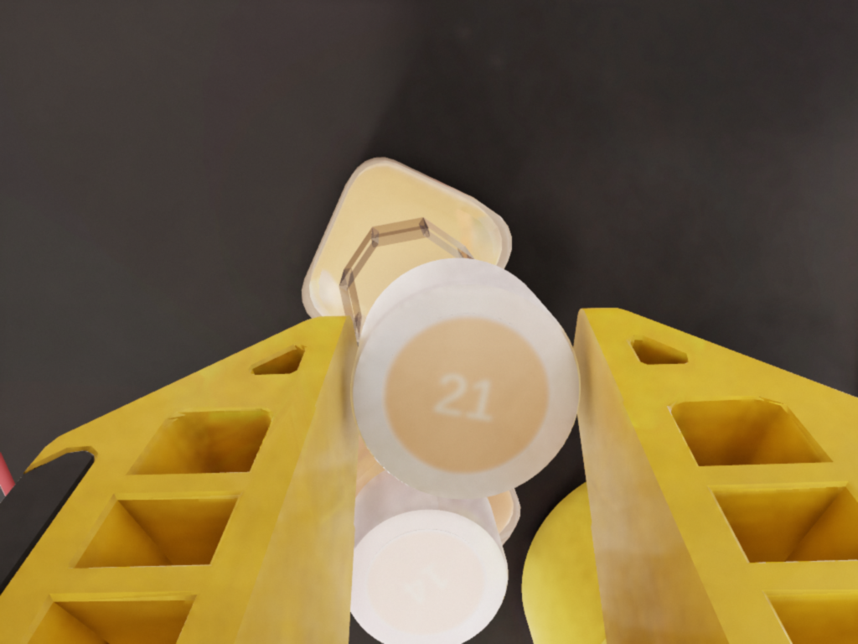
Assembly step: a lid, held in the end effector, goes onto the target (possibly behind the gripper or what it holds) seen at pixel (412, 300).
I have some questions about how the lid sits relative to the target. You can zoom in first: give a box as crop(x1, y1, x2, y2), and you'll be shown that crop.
crop(370, 100, 710, 440)
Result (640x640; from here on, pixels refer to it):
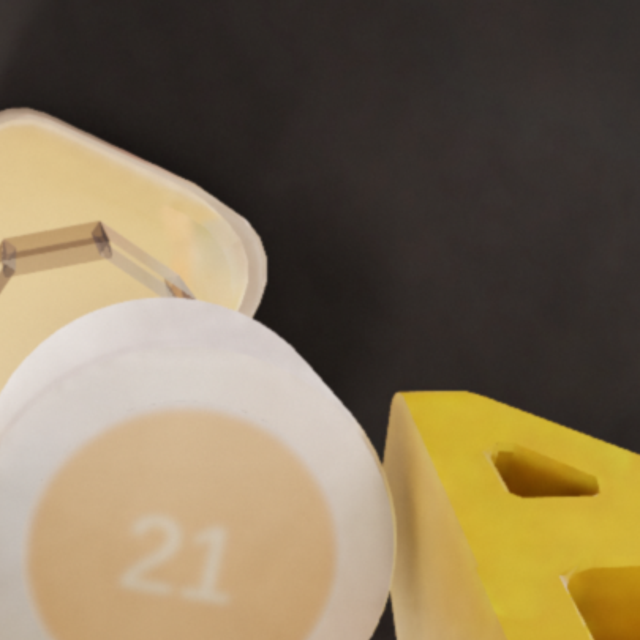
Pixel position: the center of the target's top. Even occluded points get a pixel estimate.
[79, 378]
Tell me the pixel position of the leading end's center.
[162, 477]
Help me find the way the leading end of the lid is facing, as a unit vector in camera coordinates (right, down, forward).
[-0.03, -0.23, 0.97]
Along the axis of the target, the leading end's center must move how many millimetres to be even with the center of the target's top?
Can't tell exactly when looking along the axis: probably 3 to 16 mm. A side view would help.
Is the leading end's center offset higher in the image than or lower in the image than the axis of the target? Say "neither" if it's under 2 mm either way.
Lower
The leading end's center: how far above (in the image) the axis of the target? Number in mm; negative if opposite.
-5.9
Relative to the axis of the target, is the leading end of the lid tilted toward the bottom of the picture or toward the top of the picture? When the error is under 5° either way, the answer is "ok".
ok
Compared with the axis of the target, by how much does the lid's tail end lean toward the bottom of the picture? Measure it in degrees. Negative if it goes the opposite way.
-1
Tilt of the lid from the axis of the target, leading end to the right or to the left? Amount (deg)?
Right, 2°
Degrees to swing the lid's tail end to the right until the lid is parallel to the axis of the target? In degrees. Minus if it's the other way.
+2
